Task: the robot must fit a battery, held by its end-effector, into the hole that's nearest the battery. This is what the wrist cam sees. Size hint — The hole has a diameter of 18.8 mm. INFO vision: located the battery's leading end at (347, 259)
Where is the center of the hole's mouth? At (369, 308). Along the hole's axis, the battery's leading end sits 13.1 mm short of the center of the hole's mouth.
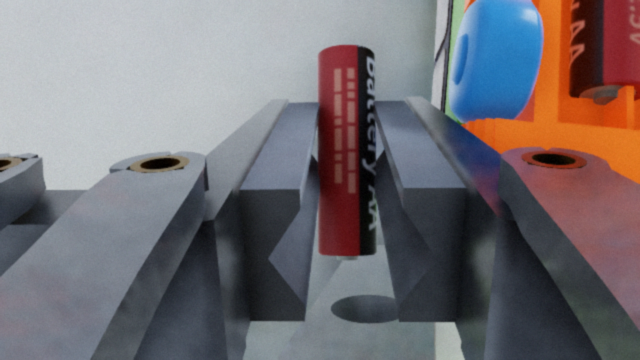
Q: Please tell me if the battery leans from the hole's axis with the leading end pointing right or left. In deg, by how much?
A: 0 degrees
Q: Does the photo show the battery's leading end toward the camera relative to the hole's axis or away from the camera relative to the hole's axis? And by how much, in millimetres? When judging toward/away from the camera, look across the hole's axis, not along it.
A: 3.2 mm toward
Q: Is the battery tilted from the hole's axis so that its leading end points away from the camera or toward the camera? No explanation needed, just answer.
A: toward
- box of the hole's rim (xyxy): [330, 294, 408, 323]
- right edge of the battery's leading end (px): (376, 259)
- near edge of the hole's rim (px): (370, 323)
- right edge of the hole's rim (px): (408, 308)
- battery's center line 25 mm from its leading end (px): (346, 154)
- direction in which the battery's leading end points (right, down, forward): [0.00, 1.00, -0.09]
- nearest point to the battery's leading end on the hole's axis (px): (368, 255)
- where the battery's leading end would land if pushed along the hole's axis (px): (348, 313)
